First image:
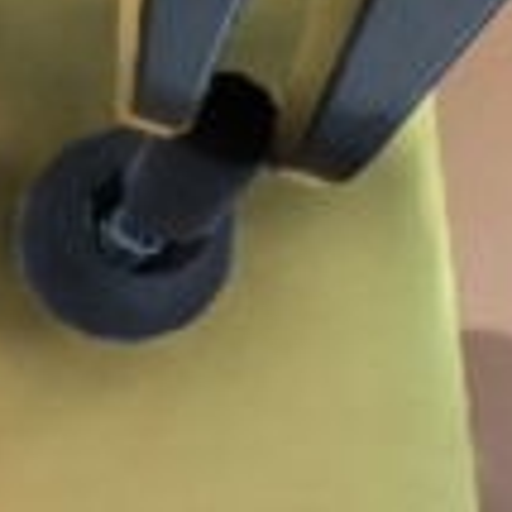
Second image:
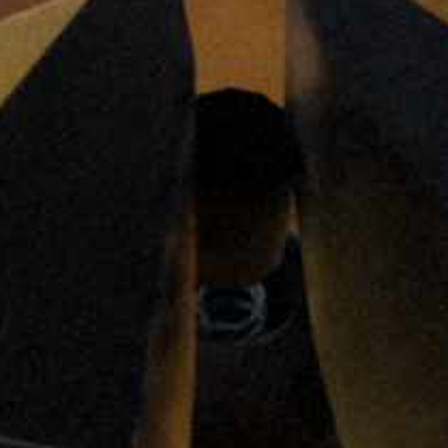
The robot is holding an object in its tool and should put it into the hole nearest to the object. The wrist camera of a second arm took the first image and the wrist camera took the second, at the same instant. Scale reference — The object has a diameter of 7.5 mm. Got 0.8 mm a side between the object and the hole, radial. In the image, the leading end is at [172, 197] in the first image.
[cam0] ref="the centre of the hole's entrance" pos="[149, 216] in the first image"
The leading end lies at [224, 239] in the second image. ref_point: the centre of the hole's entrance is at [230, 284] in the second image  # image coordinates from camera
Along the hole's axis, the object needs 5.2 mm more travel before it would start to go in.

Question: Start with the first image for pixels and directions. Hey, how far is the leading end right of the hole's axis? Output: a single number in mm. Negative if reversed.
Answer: 0
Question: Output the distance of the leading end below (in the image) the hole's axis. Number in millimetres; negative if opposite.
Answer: 0
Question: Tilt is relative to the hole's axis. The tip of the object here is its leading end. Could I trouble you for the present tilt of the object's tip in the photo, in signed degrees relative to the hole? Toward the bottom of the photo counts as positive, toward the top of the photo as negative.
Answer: +12°
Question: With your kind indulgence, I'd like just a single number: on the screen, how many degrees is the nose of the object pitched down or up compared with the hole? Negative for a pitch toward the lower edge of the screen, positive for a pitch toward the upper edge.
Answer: -12°
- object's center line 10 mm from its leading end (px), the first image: [214, 135]
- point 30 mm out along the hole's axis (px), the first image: [293, 107]
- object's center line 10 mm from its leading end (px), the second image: [231, 161]
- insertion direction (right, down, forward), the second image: [0.10, 0.74, 0.67]
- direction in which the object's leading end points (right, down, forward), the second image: [0.02, 0.60, 0.80]
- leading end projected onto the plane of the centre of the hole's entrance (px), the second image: [227, 289]
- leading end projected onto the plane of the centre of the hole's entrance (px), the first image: [152, 212]
